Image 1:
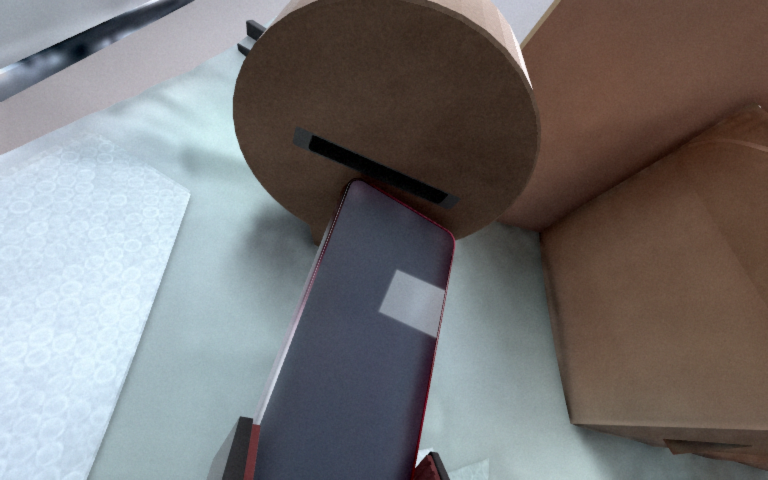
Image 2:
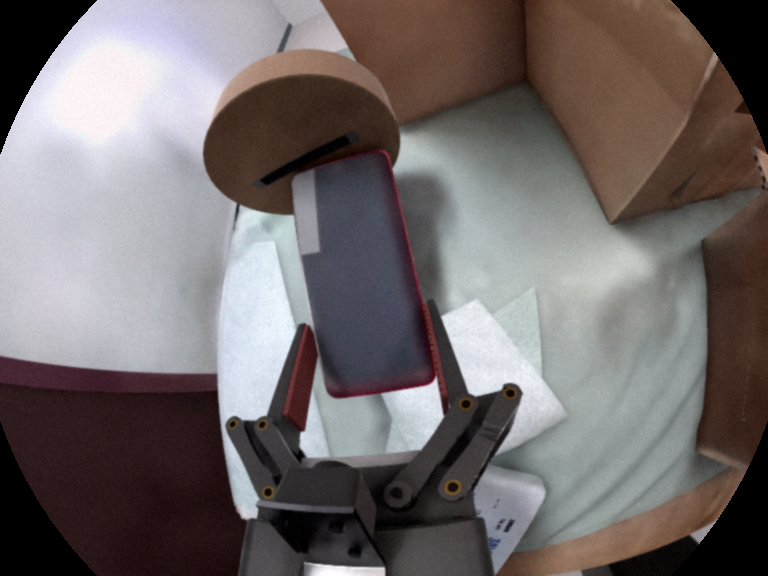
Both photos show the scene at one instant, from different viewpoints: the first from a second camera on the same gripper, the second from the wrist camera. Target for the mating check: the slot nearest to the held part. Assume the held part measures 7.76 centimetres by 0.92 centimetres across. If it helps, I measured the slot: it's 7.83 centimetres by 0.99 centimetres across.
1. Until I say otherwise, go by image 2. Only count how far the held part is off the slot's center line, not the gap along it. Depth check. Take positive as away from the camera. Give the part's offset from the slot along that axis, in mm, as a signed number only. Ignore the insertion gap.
+3

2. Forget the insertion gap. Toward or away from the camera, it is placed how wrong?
Too far away from the camera

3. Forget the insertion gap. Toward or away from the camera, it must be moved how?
Toward the camera

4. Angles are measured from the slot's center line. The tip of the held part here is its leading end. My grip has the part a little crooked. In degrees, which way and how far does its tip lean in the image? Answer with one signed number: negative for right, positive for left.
2°

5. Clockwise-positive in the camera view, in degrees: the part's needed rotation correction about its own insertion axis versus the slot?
-11°

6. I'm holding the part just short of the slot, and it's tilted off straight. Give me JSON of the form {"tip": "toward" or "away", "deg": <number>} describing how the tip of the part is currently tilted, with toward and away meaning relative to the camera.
{"tip": "toward", "deg": 12}

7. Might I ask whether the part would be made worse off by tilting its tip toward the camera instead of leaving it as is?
Yes

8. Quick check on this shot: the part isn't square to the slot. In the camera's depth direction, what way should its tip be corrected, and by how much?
Away from the camera, 12°

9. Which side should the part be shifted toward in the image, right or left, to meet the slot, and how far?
Left, 27 mm
